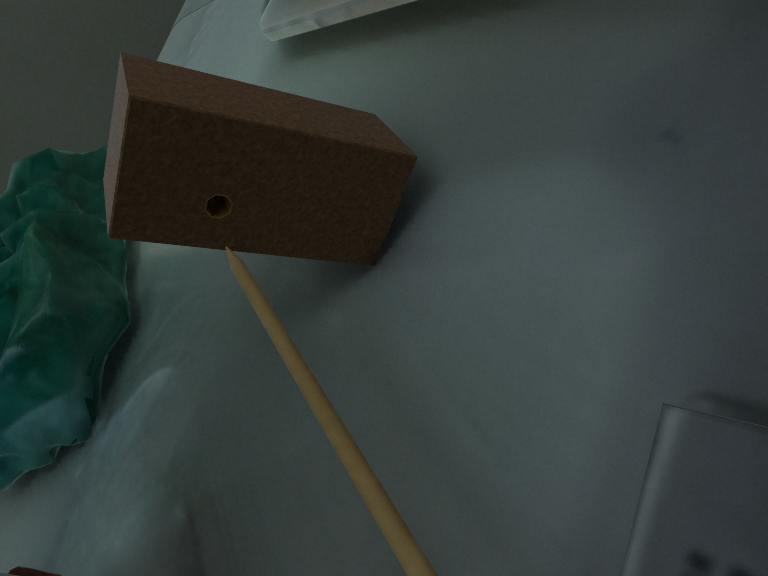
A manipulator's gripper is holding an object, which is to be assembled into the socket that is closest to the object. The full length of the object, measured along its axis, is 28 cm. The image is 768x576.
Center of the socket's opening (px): [218, 206]
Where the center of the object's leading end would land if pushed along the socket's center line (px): [210, 201]
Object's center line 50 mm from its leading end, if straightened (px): [263, 352]
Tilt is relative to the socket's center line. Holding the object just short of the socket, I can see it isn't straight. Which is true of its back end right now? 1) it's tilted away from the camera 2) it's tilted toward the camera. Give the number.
2
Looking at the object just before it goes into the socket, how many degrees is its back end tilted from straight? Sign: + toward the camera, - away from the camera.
+2.0°
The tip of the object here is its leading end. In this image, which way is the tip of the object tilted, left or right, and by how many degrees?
Left, 5.8 degrees
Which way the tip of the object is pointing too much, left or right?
It points too much to the left.
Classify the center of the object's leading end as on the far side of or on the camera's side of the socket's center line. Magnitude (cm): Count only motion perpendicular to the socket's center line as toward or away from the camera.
Camera's side, 0.30 cm
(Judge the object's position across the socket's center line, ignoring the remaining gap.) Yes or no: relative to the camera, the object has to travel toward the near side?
No
